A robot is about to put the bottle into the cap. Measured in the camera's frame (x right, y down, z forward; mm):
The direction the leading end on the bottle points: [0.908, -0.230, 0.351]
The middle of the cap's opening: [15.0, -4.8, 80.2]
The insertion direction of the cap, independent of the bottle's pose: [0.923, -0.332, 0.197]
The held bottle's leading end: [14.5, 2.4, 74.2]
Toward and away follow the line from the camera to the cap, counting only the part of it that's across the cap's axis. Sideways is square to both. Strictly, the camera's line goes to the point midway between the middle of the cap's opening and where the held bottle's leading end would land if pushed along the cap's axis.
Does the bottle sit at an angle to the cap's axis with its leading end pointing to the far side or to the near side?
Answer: Far side
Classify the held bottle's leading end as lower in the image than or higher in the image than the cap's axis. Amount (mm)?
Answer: Lower, 6.9 mm
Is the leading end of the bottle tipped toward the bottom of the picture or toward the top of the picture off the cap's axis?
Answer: Down
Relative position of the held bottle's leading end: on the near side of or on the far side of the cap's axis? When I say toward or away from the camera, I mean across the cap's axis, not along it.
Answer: Near side
